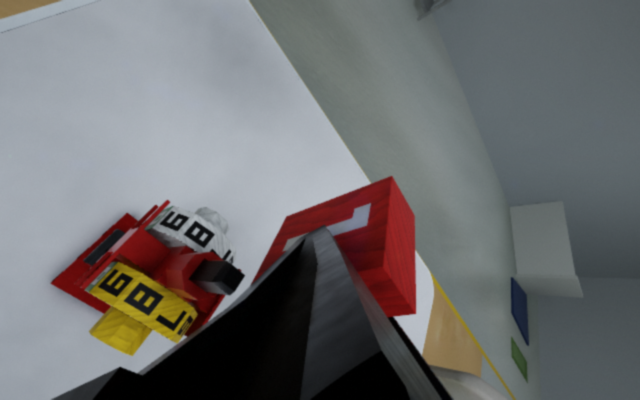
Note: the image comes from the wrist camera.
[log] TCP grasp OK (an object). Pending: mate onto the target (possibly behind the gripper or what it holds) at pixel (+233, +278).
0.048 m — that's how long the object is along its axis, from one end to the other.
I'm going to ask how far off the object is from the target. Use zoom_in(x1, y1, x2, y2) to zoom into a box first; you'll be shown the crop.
zoom_in(200, 160, 410, 370)
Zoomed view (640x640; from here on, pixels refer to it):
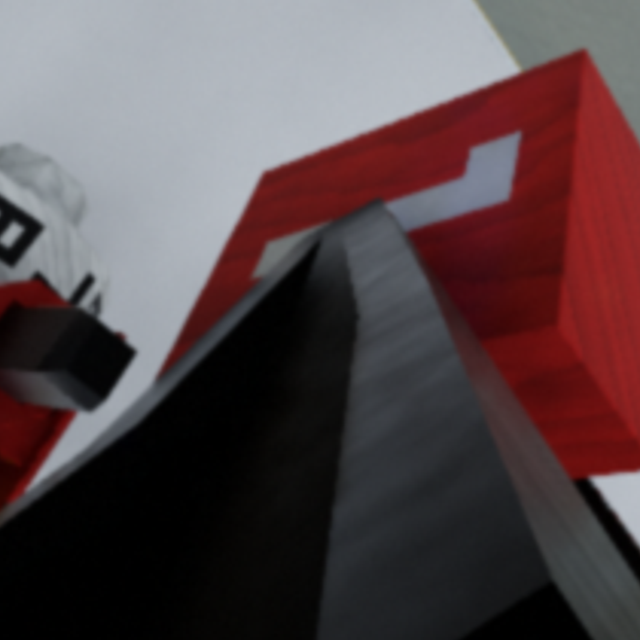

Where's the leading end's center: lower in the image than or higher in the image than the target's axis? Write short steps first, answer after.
Leading end at (253, 327), target at (103, 360)
Gap along the axis ≈ 37.6 mm
Pushed straight on, it lands at (102, 324)
Its miss has a component of 36.1 px toward the top of the picture
Scale that way ≈ 6.72 px/mm
Offset = 36.1 / 6.72 = 5.4 mm
So: higher

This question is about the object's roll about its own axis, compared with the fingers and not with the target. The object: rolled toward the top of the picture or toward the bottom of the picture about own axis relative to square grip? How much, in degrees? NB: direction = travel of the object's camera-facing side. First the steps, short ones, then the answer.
Across its leading end, its midline runs from (207, 276) to (297, 374)
Square in the fingers, that would run from (207, 275) to (296, 376)
So it's rolled about 1° toward the bottom of the picture
So: down, 1°

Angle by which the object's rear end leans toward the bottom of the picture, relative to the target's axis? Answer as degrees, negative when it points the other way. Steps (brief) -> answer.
Leading end at (253, 327)
30 mm back along its center line: (459, 272)
If it were straight, that would be at (438, 331)
The difference has a component of 62.2 px toward the top of the picture
At about 9.72 px/mm, that's 62.2 / 9.72 = 6.4 mm
Its rear end leans asin(6.4 / 30) = 12° that way, so its leading end points toward the bottom of the picture
So: -12

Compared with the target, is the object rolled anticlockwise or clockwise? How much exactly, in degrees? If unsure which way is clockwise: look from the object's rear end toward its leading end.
anticlockwise, 1°

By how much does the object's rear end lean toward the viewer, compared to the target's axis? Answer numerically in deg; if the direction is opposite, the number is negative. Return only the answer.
-9

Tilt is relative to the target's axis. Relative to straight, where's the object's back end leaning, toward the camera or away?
It's leaning away from the camera.
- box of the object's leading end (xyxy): [132, 171, 338, 520]
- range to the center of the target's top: 14.5 cm
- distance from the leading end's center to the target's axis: 5.5 mm
